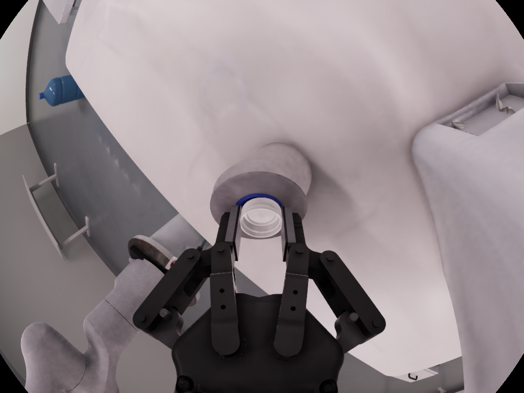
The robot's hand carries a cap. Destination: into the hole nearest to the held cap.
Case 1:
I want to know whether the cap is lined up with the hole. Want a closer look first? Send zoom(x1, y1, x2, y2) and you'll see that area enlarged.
zoom(210, 150, 310, 250)
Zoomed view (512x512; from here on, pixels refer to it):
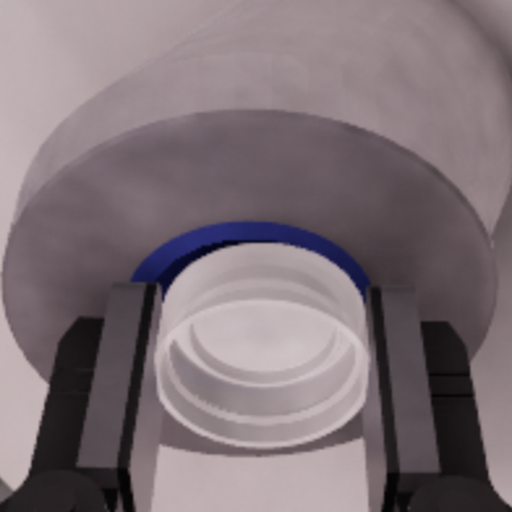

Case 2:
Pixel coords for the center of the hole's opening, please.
x=249, y=314

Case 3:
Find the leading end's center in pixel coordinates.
x=263, y=317

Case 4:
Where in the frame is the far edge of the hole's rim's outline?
x=250, y=380

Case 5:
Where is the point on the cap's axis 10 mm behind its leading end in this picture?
x=262, y=364

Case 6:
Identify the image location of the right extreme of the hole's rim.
x=352, y=313

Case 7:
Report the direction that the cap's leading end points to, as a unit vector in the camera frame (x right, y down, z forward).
[0.01, -0.65, 0.76]

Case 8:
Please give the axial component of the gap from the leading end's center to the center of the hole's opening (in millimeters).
2 mm

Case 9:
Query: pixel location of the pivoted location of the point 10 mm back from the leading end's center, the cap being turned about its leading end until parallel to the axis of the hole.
x=264, y=366

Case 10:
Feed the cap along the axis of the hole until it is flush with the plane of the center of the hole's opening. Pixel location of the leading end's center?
x=263, y=305

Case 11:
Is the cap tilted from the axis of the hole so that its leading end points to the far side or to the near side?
far side

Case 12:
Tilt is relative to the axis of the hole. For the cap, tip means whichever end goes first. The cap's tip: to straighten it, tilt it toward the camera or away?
Toward, by 3°.
